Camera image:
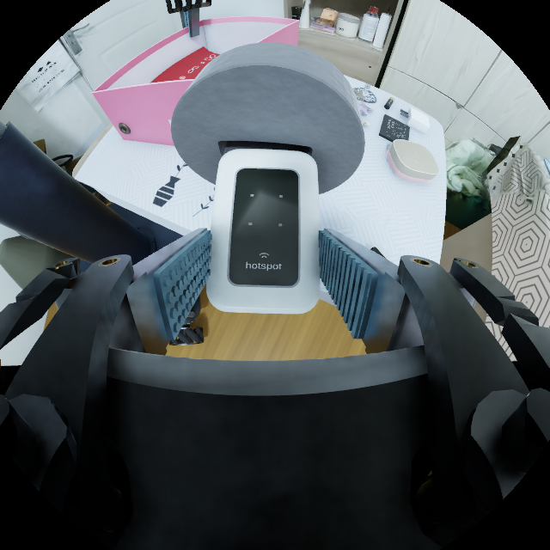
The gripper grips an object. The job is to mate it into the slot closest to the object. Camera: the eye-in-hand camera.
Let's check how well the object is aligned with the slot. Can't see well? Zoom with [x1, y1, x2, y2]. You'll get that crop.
[130, 70, 410, 350]
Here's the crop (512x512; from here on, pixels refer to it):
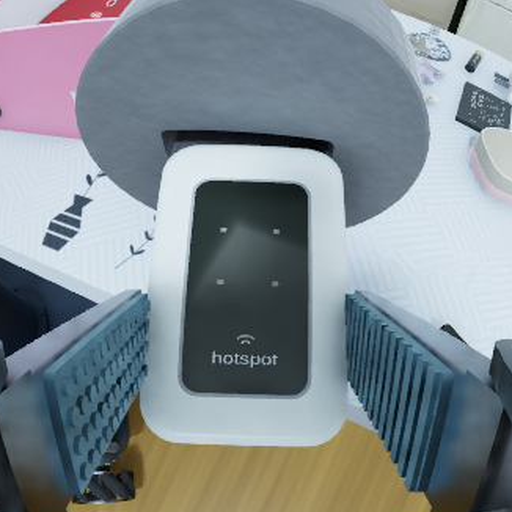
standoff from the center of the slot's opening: 2.7 mm
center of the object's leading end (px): (253, 155)
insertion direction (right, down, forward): [0.12, -0.97, 0.21]
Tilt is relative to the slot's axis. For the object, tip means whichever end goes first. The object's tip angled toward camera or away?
toward
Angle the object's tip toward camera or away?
away
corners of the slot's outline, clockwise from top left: (159, 129), (335, 141), (328, 172), (168, 160)
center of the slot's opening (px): (246, 148)
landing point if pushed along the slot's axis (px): (254, 149)
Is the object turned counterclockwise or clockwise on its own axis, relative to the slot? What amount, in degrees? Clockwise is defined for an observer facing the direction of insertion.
clockwise, 3°
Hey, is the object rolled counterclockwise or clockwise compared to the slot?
clockwise
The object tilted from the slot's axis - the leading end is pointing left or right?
left
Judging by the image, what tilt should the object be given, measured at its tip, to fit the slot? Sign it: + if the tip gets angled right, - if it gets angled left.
6°
